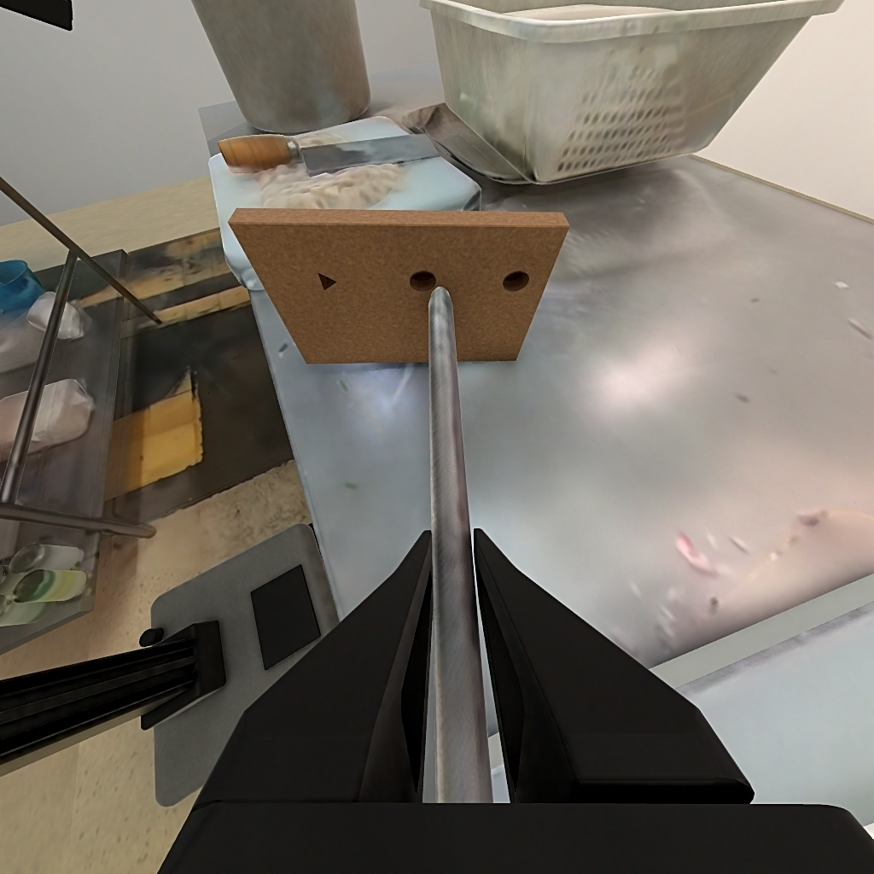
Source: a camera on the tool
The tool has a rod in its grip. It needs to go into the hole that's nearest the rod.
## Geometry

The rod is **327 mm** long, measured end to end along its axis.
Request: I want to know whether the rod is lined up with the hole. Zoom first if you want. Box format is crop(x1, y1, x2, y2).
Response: crop(380, 230, 510, 360)
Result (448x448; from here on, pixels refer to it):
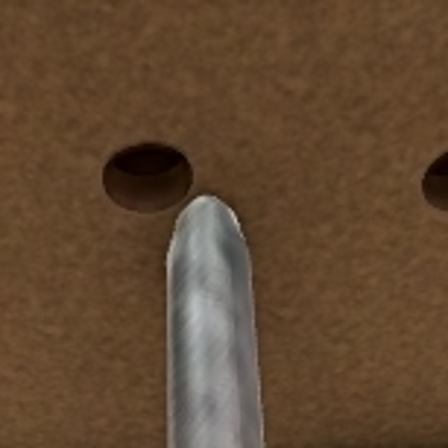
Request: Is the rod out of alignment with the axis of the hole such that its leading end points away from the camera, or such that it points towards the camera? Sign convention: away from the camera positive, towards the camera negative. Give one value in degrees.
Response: -4
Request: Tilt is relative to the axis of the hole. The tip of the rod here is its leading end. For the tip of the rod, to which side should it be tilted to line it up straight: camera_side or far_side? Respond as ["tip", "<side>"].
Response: ["tip", "far_side"]
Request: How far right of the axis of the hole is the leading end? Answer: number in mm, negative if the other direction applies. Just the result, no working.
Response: 11
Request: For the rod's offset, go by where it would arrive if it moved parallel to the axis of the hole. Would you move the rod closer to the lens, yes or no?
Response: No
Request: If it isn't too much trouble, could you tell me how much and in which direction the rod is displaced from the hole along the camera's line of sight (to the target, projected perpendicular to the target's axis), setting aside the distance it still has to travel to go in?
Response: 5 mm toward the camera
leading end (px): (205, 206)
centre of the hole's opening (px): (147, 179)
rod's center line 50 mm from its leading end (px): (217, 423)
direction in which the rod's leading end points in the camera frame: [-0.03, -0.91, 0.40]
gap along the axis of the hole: 17 mm
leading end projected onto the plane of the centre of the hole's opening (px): (200, 150)
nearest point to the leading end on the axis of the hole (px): (149, 235)
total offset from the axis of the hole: 12 mm
